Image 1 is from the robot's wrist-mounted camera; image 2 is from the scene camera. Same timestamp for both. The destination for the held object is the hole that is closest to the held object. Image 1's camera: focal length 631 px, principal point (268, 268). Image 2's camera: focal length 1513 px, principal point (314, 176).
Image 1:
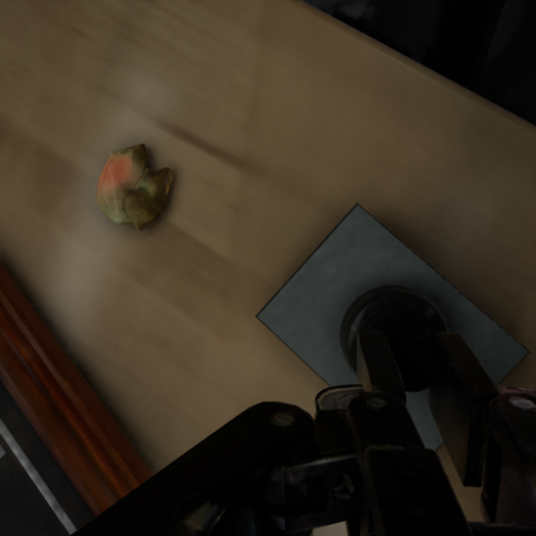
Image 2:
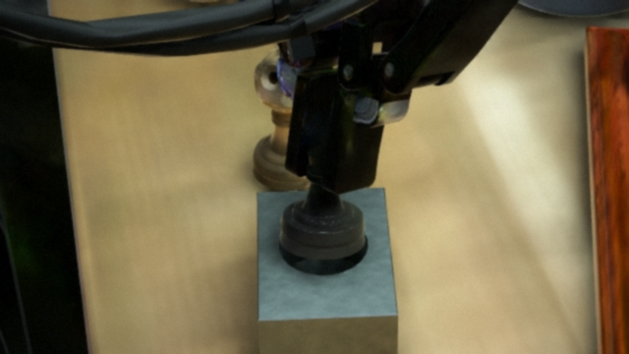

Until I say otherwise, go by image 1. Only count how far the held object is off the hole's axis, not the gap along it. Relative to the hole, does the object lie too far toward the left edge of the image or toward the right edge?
It lies too far toward the left edge.
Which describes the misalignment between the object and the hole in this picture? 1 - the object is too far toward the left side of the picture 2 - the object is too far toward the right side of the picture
1
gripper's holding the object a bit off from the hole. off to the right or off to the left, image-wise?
to the left
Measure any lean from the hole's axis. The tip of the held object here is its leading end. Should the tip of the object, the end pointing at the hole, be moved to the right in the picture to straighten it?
Yes
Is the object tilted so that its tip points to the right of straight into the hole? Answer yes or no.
no
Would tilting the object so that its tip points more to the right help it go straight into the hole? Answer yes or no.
yes
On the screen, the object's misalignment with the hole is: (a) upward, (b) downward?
(a) upward
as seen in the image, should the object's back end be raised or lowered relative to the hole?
it should be raised.
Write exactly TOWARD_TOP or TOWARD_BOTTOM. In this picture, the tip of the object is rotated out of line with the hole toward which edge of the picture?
TOWARD_TOP
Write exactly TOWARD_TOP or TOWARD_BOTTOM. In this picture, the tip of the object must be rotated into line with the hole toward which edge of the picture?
TOWARD_BOTTOM
